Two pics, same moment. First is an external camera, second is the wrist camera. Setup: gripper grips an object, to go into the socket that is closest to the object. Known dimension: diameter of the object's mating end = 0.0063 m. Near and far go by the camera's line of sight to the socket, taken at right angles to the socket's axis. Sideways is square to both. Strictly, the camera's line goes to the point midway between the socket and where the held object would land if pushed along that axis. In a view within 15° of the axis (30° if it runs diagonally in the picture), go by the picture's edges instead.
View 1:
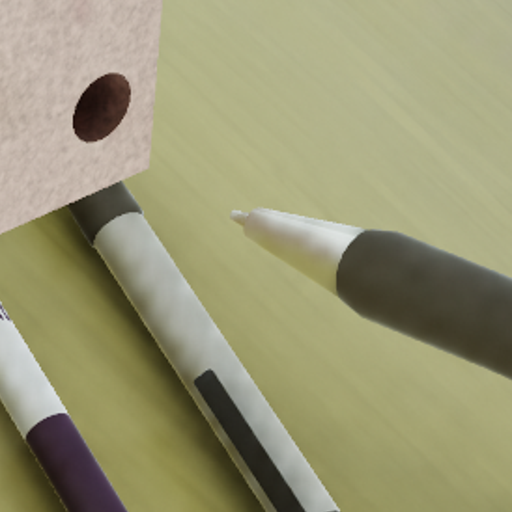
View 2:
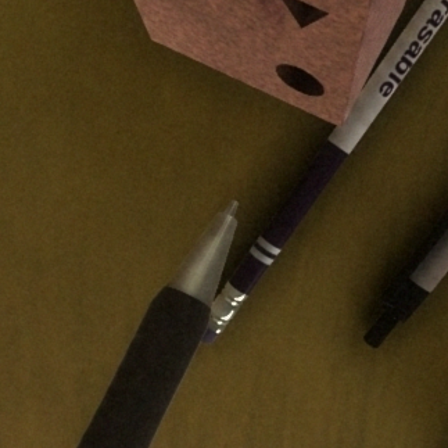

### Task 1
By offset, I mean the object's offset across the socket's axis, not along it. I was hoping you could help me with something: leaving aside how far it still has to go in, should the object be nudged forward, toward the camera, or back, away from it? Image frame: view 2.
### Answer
forward
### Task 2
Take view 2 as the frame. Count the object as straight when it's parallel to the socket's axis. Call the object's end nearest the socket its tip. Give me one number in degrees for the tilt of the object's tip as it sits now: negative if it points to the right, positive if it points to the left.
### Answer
+2°
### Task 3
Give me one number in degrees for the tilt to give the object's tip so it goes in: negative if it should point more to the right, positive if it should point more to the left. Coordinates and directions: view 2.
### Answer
-2°
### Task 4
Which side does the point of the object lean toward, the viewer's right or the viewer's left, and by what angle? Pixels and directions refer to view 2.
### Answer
The viewer's left, 2°
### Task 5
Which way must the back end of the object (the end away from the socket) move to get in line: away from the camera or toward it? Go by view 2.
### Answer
Away from the camera
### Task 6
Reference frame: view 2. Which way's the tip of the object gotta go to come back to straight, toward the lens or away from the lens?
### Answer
Toward
